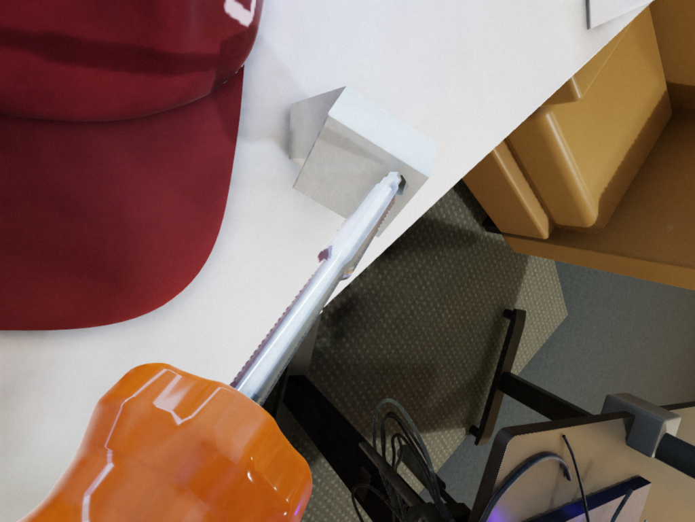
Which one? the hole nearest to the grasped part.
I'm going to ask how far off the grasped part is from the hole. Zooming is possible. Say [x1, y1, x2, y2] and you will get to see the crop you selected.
[340, 110, 460, 230]
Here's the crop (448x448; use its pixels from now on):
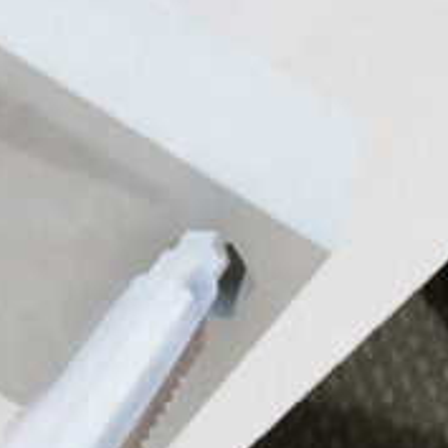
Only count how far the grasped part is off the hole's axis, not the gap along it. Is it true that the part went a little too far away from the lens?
No
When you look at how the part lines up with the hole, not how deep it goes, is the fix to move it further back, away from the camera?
Yes
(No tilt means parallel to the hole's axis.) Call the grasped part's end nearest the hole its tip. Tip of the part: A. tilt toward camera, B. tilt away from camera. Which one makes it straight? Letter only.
A
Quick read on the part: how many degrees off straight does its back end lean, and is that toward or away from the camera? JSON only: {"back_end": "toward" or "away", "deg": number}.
{"back_end": "toward", "deg": 12}
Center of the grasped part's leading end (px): (214, 236)
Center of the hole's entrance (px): (205, 278)
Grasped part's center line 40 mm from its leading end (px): (88, 422)
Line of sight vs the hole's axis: 36°
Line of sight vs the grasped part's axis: 24°
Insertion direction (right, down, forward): [0.27, -0.70, 0.66]
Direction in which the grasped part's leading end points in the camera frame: [0.34, -0.52, 0.79]
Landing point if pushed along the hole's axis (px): (219, 221)
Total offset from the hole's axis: 6.8 mm
